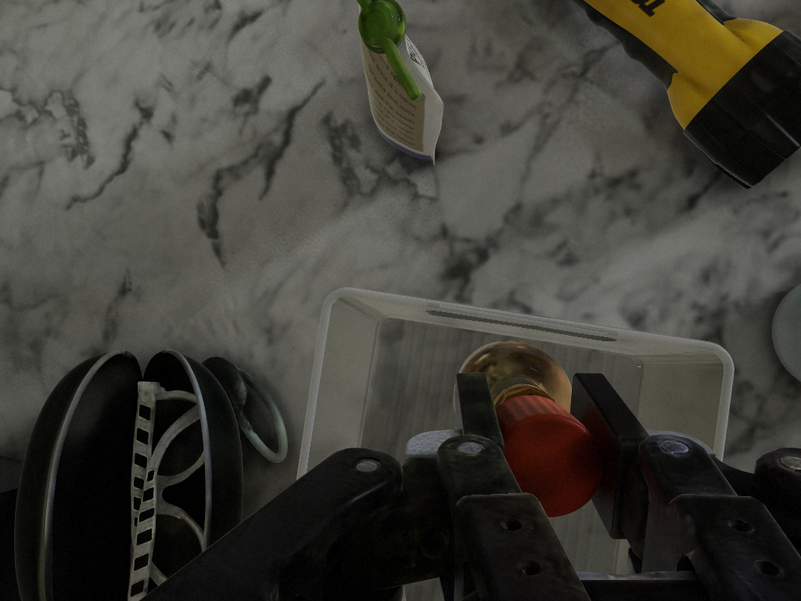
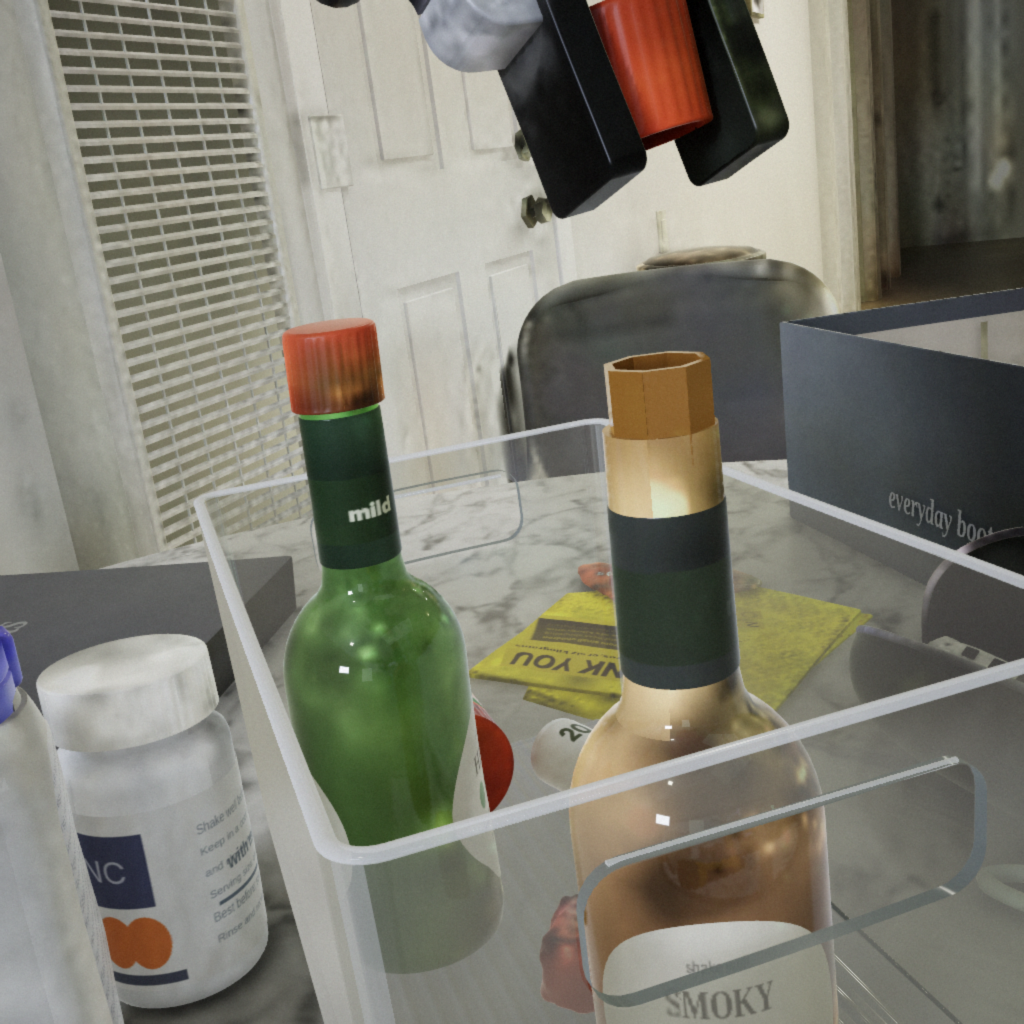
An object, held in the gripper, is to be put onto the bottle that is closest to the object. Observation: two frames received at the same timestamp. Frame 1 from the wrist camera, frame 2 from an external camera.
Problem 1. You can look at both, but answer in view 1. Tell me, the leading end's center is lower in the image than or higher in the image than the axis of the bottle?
lower

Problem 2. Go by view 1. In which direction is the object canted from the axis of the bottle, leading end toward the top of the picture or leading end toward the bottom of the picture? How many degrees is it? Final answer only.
12 deg up

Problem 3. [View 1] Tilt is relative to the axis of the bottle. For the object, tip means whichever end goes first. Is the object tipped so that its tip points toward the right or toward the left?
Its tip points toward the left.

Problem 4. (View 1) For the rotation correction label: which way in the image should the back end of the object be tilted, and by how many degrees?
Left, 7°

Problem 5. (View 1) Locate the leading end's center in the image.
(530, 441)

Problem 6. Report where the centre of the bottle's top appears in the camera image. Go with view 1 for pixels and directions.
(528, 421)

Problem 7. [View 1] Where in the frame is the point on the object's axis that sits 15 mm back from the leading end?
(543, 464)

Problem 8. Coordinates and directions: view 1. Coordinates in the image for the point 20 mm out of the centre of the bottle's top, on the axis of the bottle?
(534, 429)

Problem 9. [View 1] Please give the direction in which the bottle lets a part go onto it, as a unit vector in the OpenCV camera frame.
[0.11, 0.07, 0.99]

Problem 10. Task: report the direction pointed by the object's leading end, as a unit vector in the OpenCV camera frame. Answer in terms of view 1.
[-0.01, -0.13, 0.99]

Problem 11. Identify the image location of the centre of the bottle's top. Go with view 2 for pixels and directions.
(656, 361)

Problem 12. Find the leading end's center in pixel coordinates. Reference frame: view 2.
(645, 143)

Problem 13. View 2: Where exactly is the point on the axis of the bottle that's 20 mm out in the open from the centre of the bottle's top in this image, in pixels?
(646, 244)

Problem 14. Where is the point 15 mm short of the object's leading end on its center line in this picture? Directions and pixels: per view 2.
(618, 54)

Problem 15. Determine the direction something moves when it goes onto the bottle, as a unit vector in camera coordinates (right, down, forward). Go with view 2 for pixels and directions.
[0.12, 0.95, 0.28]

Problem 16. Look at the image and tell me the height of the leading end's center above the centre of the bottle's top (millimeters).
36.2

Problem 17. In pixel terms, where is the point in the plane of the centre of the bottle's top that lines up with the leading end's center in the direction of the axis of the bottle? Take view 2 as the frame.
(664, 358)

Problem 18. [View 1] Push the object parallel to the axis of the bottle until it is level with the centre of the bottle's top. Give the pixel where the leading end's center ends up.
(520, 425)
